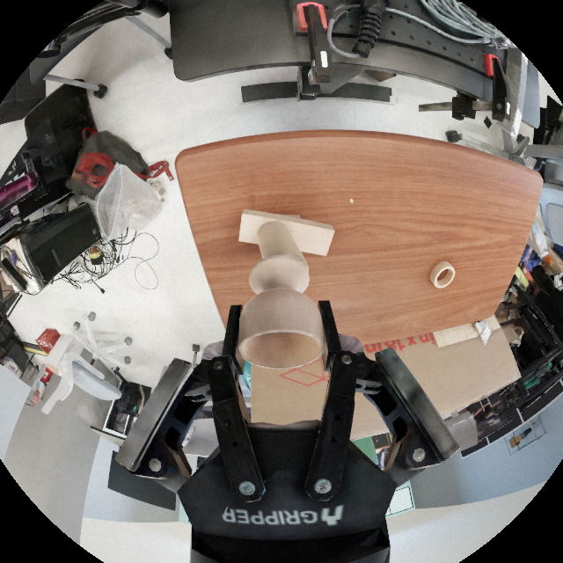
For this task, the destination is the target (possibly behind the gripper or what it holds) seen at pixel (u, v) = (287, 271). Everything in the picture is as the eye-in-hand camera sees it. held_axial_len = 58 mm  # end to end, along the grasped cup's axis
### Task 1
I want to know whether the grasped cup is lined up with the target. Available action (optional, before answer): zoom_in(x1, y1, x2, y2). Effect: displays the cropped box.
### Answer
zoom_in(230, 210, 390, 370)
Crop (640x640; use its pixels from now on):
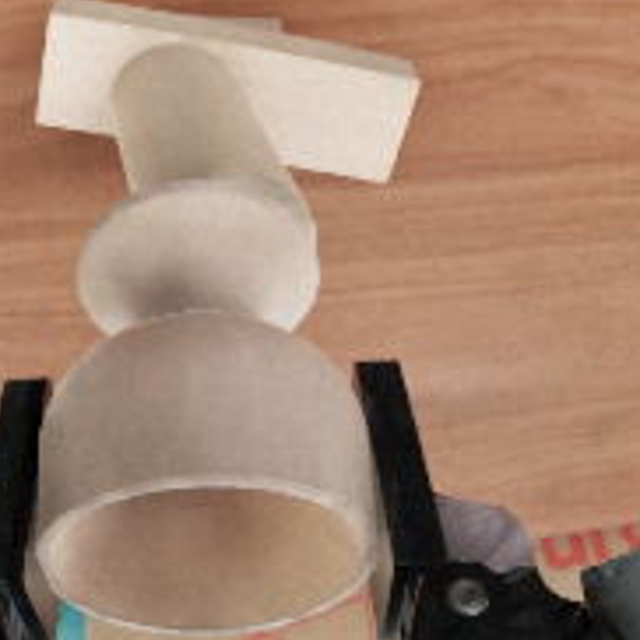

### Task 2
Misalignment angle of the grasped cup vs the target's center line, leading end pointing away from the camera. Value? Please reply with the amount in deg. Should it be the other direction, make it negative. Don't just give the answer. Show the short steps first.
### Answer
Leading end at x=197, y=268
50 mm back along its center line: x=205, y=521
If it were straight, that would be at x=203, y=488
The difference has a component of 36.7 px further from the camera
At about 4.72 px/mm, that's 36.7 / 4.72 = 7.8 mm
Its tail end leans asin(7.8 / 50) = 9° that way, so its leading end points nearer to the camera
Answer: -9

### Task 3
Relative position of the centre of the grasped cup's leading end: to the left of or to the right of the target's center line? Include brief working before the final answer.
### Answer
Leading end at x=197, y=268, target at x=231, y=243
Gap along the axis ≈ 9.7 mm
Pushed straight on, it lands at x=196, y=237
Its miss has a component of 33.9 px to the left
Scale that way ≈ 5.48 px/mm
Offset = 33.9 / 5.48 = 6.2 mm
Answer: left

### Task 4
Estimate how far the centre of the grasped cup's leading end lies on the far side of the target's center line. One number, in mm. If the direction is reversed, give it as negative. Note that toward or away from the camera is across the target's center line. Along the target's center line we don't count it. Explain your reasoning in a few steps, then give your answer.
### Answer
Leading end at x=197, y=268, target at x=231, y=243
Gap along the axis ≈ 9.7 mm
Pushed straight on, it lands at x=196, y=237
Its miss has a component of 8.1 px nearer to the camera
Scale that way ≈ 4.56 px/mm
Offset = 8.1 / 4.56 = 1.8 mm
Answer: -1.8
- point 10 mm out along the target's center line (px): x=233, y=275
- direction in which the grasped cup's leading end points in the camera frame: [-0.03, -0.71, 0.70]
